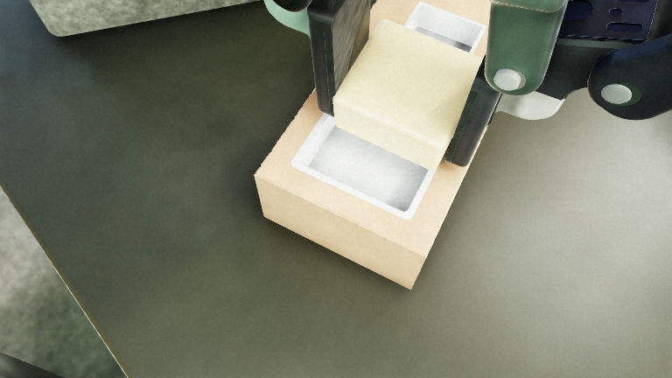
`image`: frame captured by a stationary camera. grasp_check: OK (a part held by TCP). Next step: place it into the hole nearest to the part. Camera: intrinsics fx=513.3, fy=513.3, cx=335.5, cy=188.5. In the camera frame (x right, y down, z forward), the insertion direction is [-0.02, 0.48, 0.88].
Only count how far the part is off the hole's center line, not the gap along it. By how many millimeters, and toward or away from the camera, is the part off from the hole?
12.9 mm away from the camera.
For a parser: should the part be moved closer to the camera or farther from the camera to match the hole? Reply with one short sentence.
It should be moved closer to the camera.
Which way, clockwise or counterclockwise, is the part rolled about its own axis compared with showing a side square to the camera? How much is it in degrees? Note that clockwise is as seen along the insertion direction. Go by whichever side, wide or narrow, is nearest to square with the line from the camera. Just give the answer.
17° clockwise
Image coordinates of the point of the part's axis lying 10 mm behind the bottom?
(408,90)
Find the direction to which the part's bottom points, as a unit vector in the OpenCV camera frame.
[0.04, 0.35, 0.94]
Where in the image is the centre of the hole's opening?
(375,145)
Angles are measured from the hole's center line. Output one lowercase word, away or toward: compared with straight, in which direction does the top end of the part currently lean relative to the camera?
toward
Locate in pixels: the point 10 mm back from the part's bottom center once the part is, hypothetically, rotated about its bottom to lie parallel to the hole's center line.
(410,86)
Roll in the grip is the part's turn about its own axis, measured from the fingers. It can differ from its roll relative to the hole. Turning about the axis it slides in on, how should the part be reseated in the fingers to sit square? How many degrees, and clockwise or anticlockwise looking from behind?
2 degrees anticlockwise
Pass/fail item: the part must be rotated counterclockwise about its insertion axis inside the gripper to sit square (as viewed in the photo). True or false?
True
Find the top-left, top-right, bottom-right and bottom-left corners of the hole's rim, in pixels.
(348,86), (449,128), (406,213), (297,162)
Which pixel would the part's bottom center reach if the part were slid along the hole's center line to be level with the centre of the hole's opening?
(404,114)
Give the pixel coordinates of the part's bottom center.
(405,108)
